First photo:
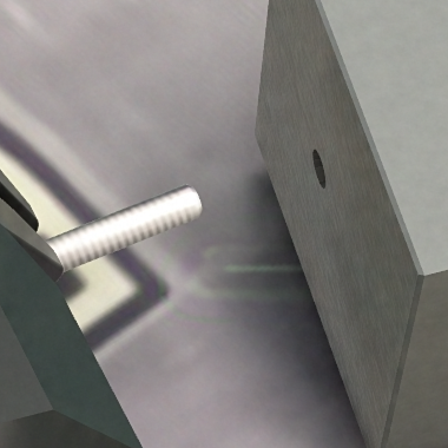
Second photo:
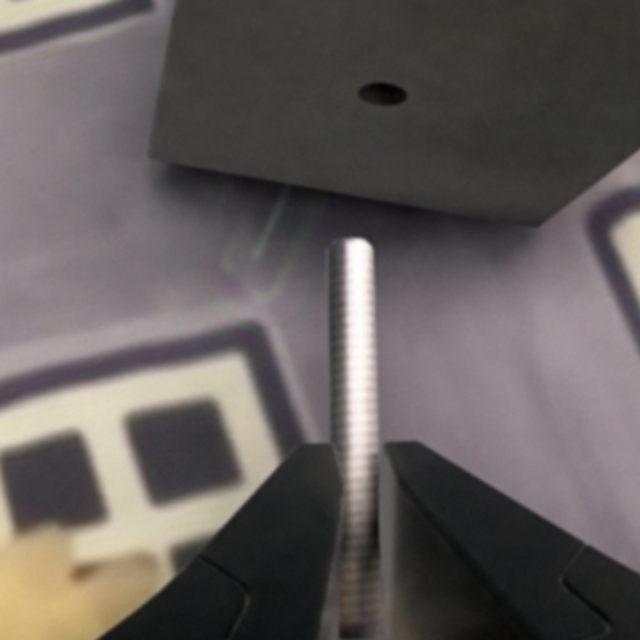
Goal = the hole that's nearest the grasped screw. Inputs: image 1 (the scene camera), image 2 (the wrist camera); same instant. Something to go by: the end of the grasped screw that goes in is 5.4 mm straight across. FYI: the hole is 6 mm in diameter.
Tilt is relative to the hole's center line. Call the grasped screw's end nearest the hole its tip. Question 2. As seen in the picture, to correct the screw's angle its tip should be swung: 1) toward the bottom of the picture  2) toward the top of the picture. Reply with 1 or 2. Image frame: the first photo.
1
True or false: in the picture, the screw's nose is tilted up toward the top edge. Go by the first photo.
True
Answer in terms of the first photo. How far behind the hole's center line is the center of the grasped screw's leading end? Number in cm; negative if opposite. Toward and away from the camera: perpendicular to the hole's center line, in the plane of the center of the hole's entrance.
0.36
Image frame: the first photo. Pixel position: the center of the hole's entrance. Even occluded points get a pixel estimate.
(319, 168)
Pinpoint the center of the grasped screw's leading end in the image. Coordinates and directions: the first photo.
(196, 199)
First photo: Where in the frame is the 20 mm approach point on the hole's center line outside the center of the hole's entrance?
(191, 200)
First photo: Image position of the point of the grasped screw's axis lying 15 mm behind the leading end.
(104, 235)
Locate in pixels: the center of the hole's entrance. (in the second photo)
(382, 94)
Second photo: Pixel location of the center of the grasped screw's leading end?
(349, 242)
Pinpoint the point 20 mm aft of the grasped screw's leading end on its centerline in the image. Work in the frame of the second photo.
(353, 412)
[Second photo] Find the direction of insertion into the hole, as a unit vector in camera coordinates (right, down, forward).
[0.12, -0.93, 0.35]
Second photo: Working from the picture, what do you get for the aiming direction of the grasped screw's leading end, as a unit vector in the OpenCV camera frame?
[0.00, -0.95, 0.30]
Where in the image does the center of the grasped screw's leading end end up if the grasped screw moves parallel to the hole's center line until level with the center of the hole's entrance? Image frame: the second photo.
(362, 102)
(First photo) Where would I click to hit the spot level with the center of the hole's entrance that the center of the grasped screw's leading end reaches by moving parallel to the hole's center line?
(314, 169)
